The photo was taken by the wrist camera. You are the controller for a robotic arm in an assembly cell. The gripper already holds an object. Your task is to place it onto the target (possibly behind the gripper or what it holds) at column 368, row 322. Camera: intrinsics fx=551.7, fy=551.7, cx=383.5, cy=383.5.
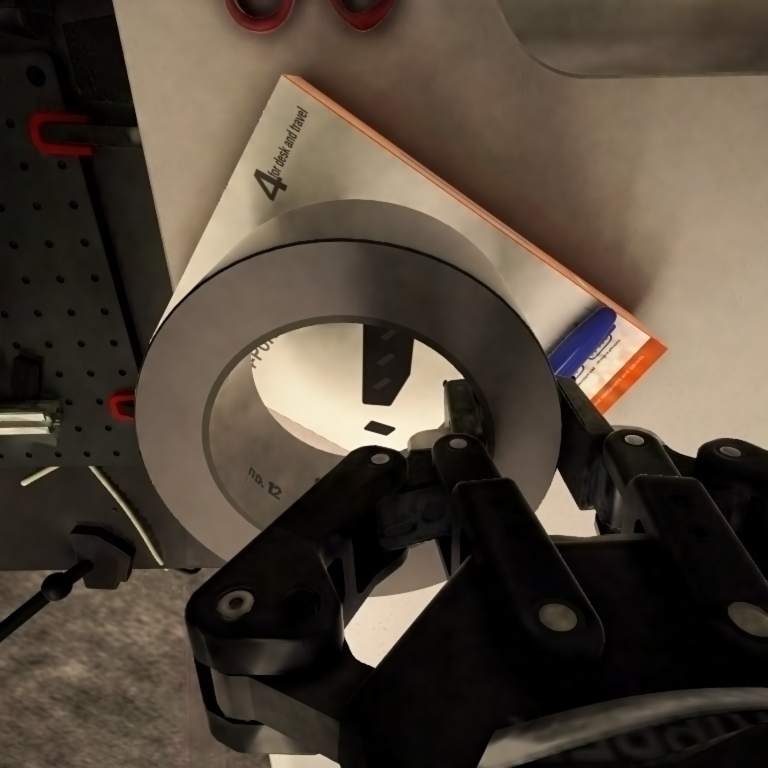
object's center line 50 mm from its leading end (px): [348, 451]
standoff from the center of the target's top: 48.7 mm

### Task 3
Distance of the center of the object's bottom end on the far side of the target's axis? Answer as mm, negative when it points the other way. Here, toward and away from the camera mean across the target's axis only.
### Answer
-1.4

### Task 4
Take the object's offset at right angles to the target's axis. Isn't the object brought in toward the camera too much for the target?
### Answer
Yes
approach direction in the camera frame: [0.01, -0.47, 0.88]
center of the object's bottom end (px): [358, 369]
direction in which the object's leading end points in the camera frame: [0.02, -0.48, 0.88]
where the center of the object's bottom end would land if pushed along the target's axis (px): [364, 319]
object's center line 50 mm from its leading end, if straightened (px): [349, 450]

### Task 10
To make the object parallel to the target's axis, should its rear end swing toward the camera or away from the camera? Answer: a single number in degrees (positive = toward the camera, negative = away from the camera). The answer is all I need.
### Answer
0
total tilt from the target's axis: 0 deg
